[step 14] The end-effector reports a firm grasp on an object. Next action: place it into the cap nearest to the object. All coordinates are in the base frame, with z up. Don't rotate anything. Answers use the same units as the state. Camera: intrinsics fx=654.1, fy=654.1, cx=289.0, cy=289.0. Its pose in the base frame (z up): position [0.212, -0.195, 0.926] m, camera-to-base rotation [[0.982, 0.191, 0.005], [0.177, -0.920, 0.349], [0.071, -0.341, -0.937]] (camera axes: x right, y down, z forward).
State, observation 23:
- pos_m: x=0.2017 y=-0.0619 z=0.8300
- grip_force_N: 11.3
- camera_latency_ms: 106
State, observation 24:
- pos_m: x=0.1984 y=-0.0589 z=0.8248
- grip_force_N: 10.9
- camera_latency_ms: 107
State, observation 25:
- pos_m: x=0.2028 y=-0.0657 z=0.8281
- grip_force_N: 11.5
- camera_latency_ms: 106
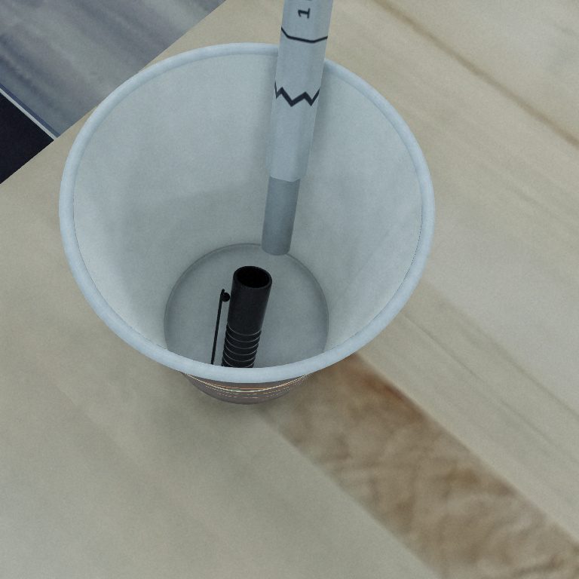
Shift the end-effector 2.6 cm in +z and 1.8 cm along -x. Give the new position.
x=0.1848 y=-0.0657 z=0.8541
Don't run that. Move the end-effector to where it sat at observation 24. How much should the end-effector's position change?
x=-0.0044 y=0.0068 z=-0.0033
